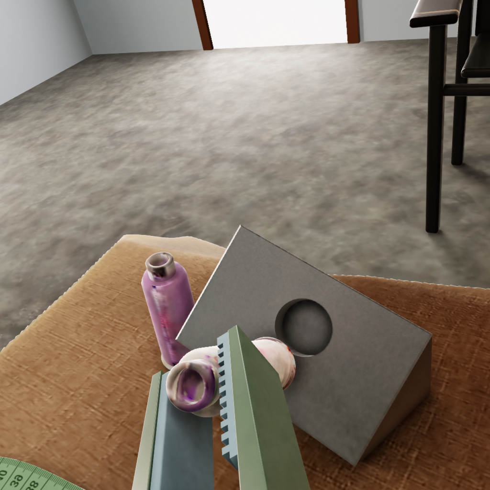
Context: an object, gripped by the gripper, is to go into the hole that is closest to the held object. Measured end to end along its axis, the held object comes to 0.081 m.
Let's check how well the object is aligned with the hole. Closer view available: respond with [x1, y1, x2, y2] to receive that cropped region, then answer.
[150, 240, 400, 490]
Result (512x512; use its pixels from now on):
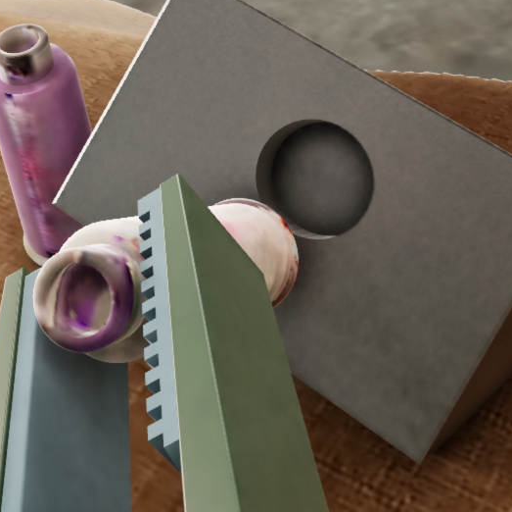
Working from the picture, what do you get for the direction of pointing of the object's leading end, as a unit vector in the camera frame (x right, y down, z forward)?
[0.33, 0.16, 0.93]
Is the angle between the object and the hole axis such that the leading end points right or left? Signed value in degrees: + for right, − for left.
0
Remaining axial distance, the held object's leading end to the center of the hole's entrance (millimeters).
Unclear from nearly end-on: probably 0 to 22 mm. A look from the side would settle it.
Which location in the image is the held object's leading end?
(243, 256)
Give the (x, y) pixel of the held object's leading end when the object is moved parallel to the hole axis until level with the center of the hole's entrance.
(257, 252)
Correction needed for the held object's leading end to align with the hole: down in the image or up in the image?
Up
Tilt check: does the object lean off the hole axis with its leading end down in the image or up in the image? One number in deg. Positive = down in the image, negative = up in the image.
1
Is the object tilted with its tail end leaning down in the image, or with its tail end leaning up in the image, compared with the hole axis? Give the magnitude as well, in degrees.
Up, 1 degree
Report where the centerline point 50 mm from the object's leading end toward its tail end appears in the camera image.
(155, 272)
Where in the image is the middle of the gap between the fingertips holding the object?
(136, 280)
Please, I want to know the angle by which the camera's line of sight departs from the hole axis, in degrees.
13 degrees
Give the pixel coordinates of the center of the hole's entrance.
(313, 178)
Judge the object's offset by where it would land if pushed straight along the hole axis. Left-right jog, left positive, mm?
-12.5 mm
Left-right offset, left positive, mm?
12.5 mm
